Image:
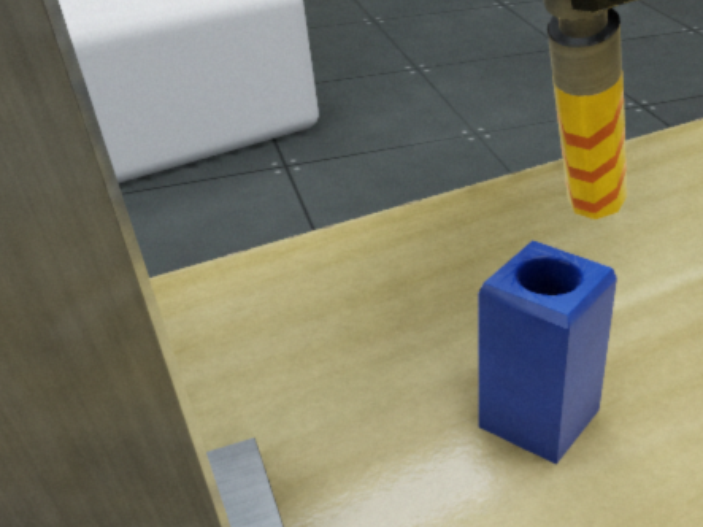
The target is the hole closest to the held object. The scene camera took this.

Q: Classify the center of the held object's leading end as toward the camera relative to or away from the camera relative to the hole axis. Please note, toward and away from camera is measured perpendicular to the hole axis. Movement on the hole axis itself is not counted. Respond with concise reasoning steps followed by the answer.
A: Lower end at (597, 198), hole at (549, 274)
Gap along the axis ≈ 22.7 mm
Pushed straight in, it lands at (587, 287)
Its miss has a component of 9.5 px toward the camera
Scale that way ≈ 2.5 px/mm
Offset = 9.5 / 2.5 = 3.8 mm
So: toward
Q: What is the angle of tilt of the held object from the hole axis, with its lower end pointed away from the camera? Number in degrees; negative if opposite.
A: 18
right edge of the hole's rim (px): (581, 277)
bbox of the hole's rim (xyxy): [517, 257, 581, 293]
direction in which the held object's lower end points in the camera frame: [0.17, 0.55, 0.82]
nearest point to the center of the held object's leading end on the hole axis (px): (555, 186)
